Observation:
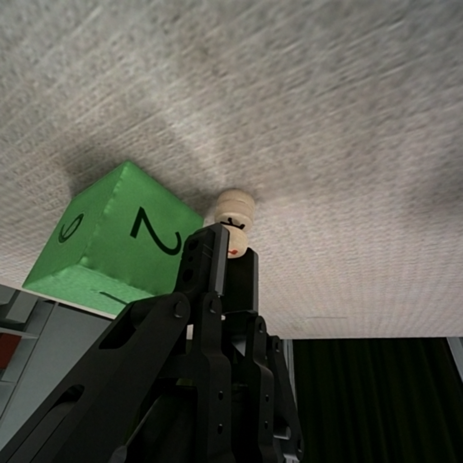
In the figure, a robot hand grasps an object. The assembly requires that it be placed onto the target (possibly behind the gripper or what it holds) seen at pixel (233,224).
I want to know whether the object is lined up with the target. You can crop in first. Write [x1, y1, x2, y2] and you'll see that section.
[160, 190, 260, 290]
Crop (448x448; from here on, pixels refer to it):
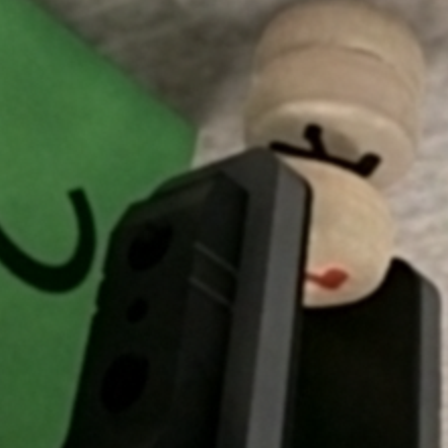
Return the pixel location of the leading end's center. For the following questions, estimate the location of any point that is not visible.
(303, 201)
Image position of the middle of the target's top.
(328, 157)
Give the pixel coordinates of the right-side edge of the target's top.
(414, 166)
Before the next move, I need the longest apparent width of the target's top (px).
172
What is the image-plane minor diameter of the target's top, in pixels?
97
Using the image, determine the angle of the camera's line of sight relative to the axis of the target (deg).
56
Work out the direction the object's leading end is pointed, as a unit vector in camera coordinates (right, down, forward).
[0.13, -0.85, 0.50]
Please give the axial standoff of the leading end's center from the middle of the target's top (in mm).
7.5
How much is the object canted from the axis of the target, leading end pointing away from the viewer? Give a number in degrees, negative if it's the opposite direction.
-3
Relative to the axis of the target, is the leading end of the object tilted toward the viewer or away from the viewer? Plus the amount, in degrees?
3° toward
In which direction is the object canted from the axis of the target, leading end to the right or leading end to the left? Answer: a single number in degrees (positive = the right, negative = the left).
3
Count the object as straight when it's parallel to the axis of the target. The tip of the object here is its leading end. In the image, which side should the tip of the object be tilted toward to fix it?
Left
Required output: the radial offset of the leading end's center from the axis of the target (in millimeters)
2.8
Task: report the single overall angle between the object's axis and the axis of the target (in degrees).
4
